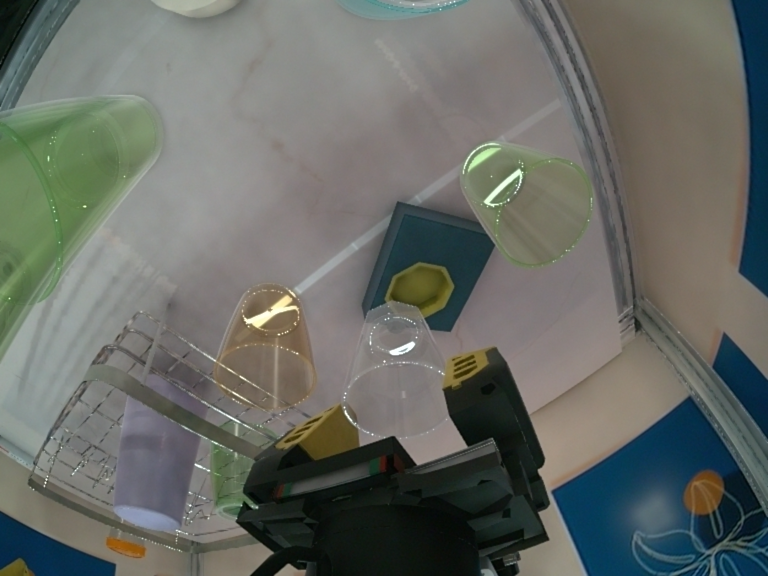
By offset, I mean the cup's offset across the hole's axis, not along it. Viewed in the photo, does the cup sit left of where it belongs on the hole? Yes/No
Yes
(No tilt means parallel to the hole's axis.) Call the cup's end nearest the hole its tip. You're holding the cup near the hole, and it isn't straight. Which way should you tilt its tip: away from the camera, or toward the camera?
toward
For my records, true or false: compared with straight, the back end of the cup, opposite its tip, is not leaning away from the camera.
True
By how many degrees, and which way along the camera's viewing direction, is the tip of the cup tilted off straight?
11° away from the camera
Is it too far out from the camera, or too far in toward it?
Too far in toward the camera, 10 mm.
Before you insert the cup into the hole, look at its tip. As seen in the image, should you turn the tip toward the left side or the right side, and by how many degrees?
The left side, 6 degrees
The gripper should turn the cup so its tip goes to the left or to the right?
So the tip goes to the left.
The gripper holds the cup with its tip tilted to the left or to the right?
The tip is tilted to the right.
